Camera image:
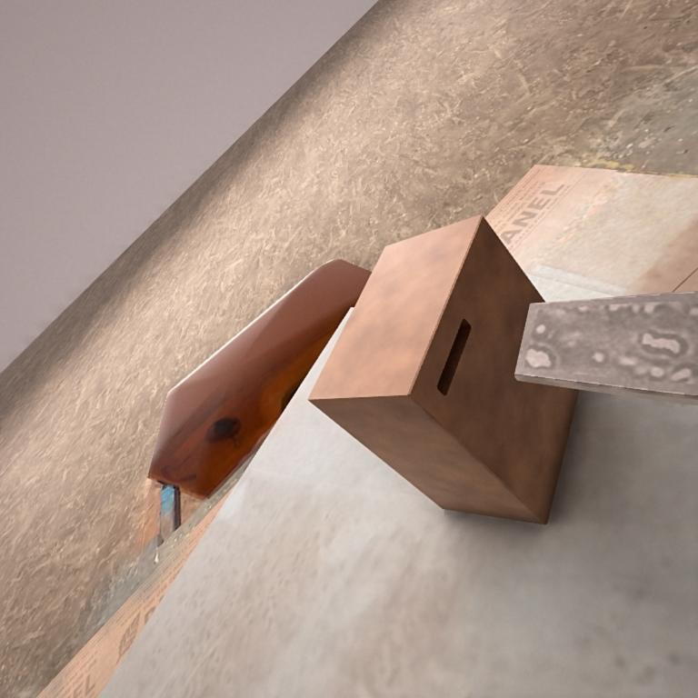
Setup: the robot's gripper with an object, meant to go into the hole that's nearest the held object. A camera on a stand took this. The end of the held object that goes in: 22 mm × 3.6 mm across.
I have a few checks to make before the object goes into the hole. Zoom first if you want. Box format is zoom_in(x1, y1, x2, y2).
zoom_in(298, 100, 698, 500)
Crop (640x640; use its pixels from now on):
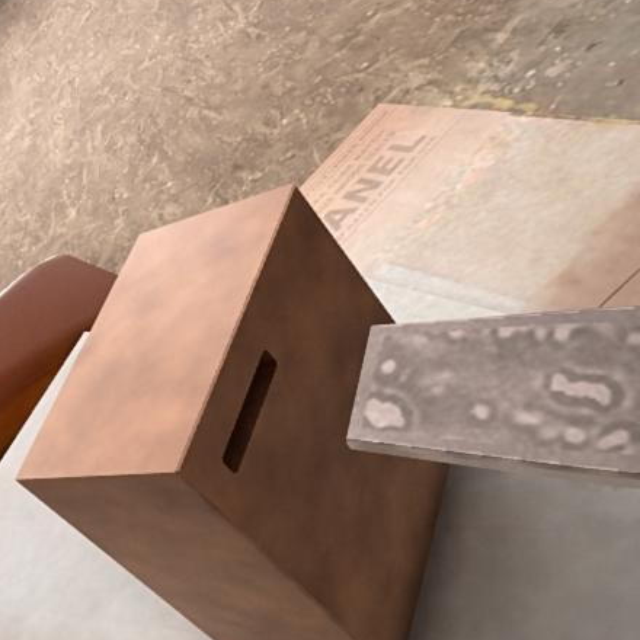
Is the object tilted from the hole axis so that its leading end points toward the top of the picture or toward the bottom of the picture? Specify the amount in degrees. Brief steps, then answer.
Leading end at (361, 386)
20 mm back along its center line: (511, 389)
If it were straight, that would be at (500, 369)
The difference has a component of 21.6 px toward the bottom of the picture
At about 7.64 px/mm, that's 21.6 / 7.64 = 2.8 mm
Its rear end leans asin(2.8 / 20) = 8° that way, so its leading end points toward the top of the picture
=> 8° up
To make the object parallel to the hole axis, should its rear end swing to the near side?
Yes
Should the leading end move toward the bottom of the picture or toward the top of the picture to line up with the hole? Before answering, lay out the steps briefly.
Leading end at (361, 386), hole at (250, 409)
Gap along the axis ≈ 19.1 mm
Pushed straight in, it lands at (256, 398)
Its miss has a component of 10.5 px toward the top of the picture
Scale that way ≈ 6.17 px/mm
Offset = 10.5 / 6.17 = 1.7 mm
=> Down
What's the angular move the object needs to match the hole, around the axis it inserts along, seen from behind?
10 degrees clockwise
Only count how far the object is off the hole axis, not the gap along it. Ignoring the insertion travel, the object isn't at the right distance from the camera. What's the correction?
Bring it closer to the camera.
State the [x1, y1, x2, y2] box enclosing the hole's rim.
[220, 347, 278, 475]
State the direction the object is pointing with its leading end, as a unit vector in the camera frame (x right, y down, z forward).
[-0.80, -0.03, 0.61]
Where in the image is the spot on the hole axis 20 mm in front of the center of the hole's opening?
(362, 397)
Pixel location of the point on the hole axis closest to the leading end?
(356, 398)
